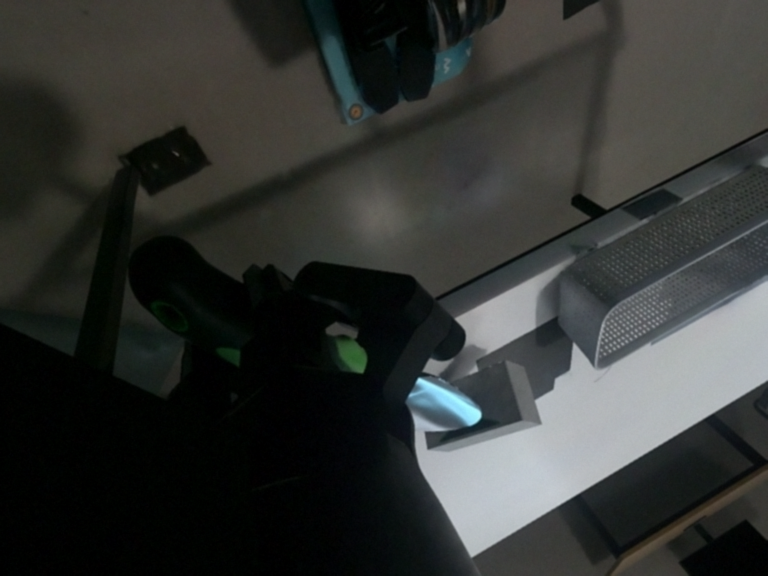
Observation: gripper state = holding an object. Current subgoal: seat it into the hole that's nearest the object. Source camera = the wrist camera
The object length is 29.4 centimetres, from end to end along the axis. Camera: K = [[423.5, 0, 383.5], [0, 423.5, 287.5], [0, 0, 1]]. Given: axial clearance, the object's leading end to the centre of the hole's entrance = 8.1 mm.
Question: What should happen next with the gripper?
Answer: Swing the object's rear end 9° toward the bottom of the picture and 10° away from the viewer, pivoting on its leading end. Shift the object 2 mm away from the viewer. Then guide it straight in.
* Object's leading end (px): (463, 426)
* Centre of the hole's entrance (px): (467, 427)
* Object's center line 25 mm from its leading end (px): (451, 419)
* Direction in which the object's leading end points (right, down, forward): [0.54, 0.46, 0.71]
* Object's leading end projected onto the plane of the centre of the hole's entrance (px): (469, 427)
